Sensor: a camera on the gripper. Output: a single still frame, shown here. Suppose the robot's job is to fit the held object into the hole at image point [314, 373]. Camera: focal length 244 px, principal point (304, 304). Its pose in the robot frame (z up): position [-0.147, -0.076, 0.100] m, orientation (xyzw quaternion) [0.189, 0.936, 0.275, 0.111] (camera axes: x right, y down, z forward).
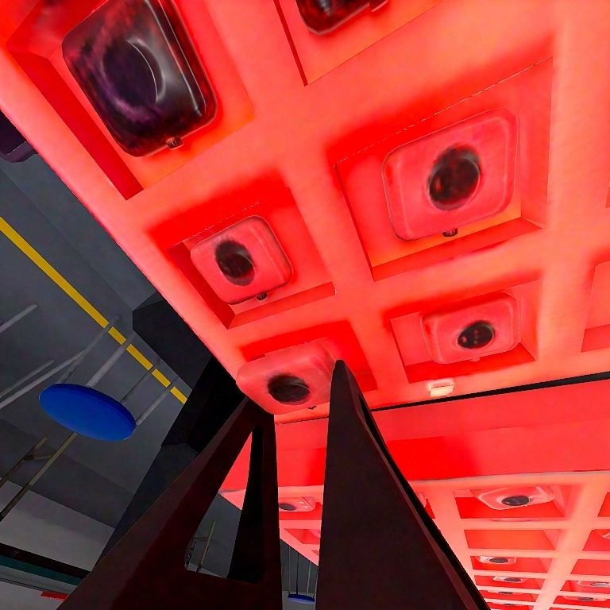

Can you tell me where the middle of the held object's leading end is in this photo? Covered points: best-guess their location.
(293, 373)
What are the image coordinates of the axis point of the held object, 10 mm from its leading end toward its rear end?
(293, 394)
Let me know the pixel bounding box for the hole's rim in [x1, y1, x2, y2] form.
[248, 329, 379, 406]
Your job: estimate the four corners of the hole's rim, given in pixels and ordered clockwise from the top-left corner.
(248, 357), (353, 329), (379, 389), (286, 406)
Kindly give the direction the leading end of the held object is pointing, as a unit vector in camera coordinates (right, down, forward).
[-0.02, -0.64, 0.77]
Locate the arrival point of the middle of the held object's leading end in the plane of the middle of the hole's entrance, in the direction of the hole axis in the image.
(299, 339)
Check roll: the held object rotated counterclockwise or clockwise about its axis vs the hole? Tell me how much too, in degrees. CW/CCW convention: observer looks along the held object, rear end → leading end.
1 degree counterclockwise
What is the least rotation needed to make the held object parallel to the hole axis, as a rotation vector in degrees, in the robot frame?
[8, 4, 0]
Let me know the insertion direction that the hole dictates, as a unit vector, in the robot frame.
[0.00, 0.00, -1.00]
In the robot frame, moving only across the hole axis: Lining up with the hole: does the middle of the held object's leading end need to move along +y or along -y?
+y
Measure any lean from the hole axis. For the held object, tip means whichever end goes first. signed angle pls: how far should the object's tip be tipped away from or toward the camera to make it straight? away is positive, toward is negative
+5°
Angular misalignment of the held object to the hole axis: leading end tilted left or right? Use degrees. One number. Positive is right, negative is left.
-7
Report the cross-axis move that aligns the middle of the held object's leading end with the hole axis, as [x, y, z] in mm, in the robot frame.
[2.8, 26.5, 0.0]
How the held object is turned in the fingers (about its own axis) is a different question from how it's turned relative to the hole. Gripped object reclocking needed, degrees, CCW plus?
+3°
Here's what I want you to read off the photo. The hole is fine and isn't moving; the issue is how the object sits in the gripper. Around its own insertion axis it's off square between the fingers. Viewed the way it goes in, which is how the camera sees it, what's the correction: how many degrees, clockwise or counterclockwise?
3 degrees counterclockwise
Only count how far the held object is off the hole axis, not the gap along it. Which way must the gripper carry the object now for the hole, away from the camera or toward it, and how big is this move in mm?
Away from the camera, 24 mm.
